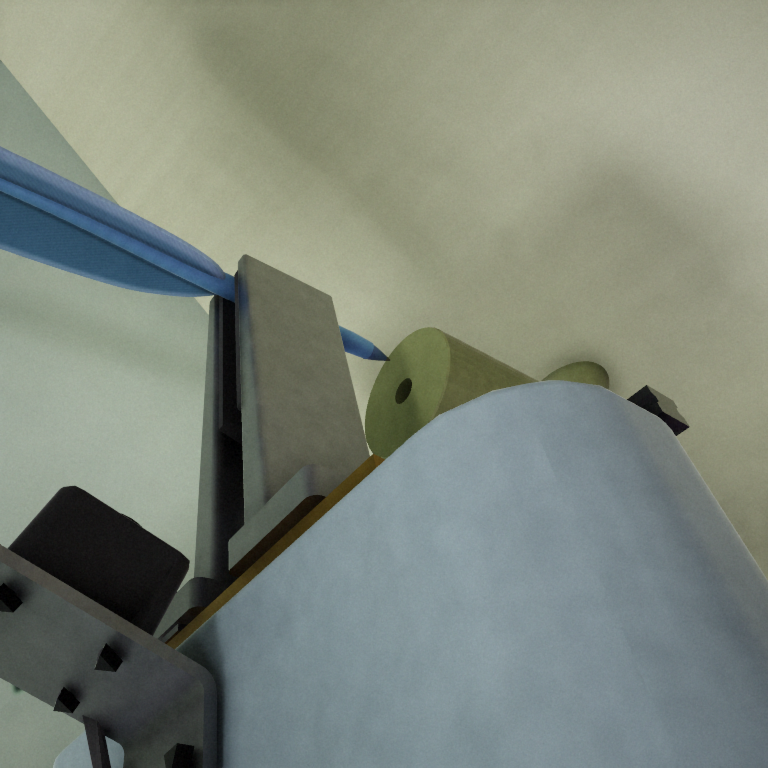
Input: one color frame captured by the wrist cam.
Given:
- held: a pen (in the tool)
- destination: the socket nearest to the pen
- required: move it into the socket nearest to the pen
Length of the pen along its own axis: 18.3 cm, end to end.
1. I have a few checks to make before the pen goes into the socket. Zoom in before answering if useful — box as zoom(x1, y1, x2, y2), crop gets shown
zoom(310, 310, 420, 420)
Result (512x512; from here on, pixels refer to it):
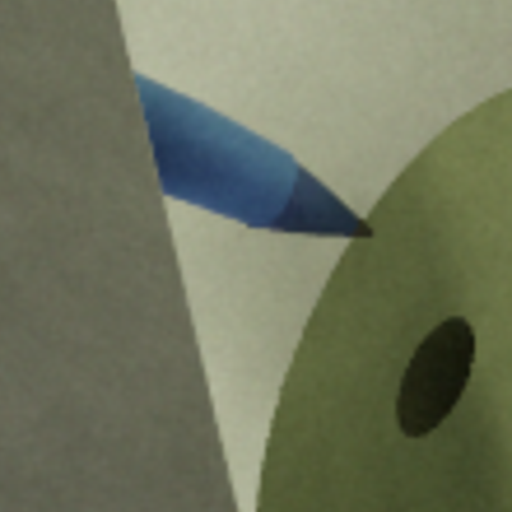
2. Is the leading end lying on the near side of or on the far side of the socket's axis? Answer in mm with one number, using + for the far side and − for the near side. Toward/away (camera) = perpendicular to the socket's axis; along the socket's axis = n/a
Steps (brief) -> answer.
Leading end at (372, 234), socket at (435, 377)
Gap along the axis ≈ 6.8 mm
Pushed straight in, it lands at (450, 271)
Its miss has a component of 30.8 px to the far side
Scale that way ≈ 6.65 px/mm
Offset = 30.8 / 6.65 = 4.6 mm
Answer: 4.6
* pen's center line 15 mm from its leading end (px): (198, 158)
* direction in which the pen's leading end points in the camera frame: [0.79, 0.32, 0.53]
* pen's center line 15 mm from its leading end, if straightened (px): (192, 150)
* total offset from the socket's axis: 8.6 mm
